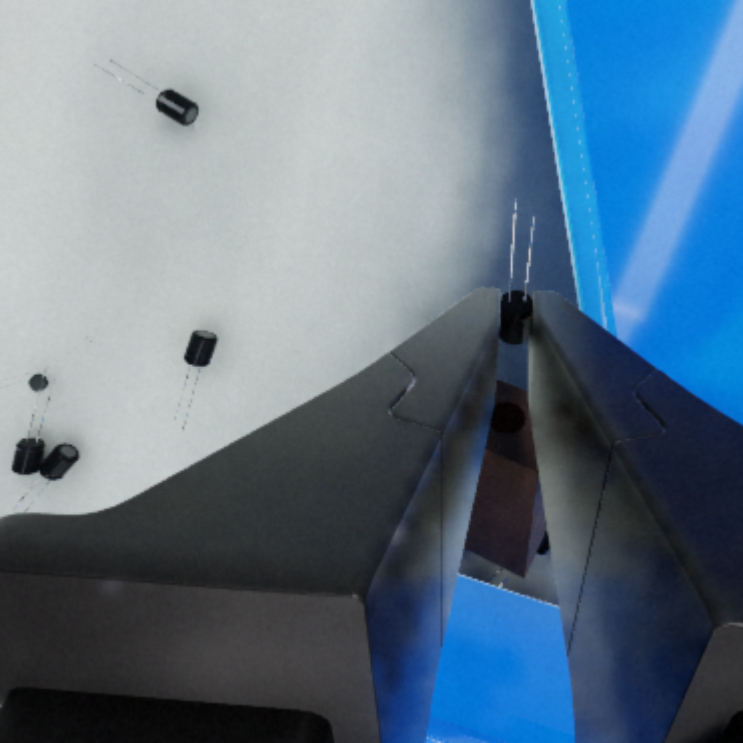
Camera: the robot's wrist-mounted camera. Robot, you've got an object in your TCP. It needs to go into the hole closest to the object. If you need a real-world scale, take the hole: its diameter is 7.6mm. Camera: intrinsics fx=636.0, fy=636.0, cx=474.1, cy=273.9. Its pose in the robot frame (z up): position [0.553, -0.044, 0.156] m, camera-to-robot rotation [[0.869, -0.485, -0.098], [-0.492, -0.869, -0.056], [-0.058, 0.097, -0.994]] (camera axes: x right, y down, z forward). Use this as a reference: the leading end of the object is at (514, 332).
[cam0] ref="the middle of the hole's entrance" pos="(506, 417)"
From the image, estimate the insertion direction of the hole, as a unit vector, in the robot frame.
[-0.45, -0.70, -0.56]
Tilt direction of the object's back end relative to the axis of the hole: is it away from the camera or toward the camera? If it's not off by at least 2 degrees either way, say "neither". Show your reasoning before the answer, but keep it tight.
If it were straight, the object would be seen about 46° from end-on
It's seen about 39° from end-on
Its back end leans 46 - 39 = 7° toward the camera, so its leading end points away from the camera
Answer: Toward
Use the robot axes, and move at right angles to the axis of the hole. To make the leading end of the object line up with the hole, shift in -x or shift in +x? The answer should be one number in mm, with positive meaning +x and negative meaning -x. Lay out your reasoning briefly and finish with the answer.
Move right ≈ -0.3 mm, along [0.84, -0.54, 0.01]
Move away from the camera ≈ -1.5 mm, along [0.31, 0.46, -0.83]
x: -0.3 × 0.84 + -1.5 × 0.31 = -0.7 mm
Answer: -0.7
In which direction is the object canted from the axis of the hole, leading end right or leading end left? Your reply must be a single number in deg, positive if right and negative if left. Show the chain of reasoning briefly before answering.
Leading end at (514, 332)
20 mm back along its center line: (521, 249)
If it were straight, that would be at (520, 240)
The difference has a component of 1.9 px right
At about 6.53 px/mm, that's 1.9 / 6.53 = 0.3 mm
Its back end leans asin(0.3 / 20) = 1° that way, so its leading end points left
Answer: -1
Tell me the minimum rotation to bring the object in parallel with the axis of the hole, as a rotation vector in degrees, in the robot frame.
[-6, 3, 1]
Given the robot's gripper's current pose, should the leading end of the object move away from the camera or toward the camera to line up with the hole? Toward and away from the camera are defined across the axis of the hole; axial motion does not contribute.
Toward
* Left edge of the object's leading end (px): (495, 330)
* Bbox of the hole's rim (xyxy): [486, 402, 525, 433]
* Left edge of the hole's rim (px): (486, 416)
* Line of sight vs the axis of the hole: 38 degrees
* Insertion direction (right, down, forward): [-0.01, 0.77, 0.64]
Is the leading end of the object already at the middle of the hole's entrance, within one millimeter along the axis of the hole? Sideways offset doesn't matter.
No
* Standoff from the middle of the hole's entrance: 21.8 mm
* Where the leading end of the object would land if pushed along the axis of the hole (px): (508, 411)
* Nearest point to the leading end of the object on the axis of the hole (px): (511, 338)
